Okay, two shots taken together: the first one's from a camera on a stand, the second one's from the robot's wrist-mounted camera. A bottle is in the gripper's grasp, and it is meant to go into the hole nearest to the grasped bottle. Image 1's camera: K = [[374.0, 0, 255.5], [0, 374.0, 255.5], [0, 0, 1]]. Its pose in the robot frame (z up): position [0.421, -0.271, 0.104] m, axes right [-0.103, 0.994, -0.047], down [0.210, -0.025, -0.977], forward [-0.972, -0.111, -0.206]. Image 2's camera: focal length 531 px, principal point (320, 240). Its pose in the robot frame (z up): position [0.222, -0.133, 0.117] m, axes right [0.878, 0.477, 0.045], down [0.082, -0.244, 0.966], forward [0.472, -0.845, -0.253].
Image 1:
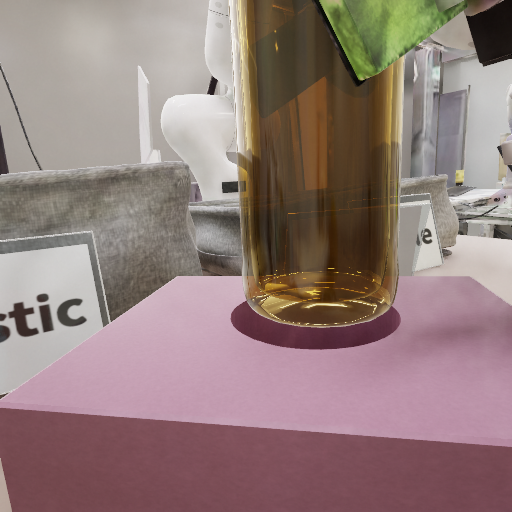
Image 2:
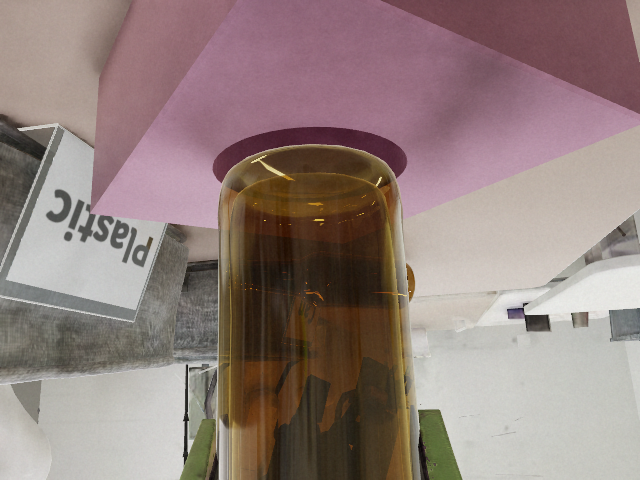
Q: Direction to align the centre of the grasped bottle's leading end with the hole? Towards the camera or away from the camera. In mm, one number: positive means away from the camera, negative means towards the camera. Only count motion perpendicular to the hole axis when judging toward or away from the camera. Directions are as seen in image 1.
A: -2
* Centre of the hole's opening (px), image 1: (312, 312)
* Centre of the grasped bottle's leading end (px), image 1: (317, 304)
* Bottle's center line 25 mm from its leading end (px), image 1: (317, 235)
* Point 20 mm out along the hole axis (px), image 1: (311, 257)
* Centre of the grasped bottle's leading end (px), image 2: (308, 175)
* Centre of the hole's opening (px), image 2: (310, 171)
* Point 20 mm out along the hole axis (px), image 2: (313, 234)
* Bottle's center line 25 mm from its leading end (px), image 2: (312, 257)
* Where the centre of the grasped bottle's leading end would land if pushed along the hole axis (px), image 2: (308, 168)
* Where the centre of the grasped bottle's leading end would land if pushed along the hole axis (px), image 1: (318, 310)
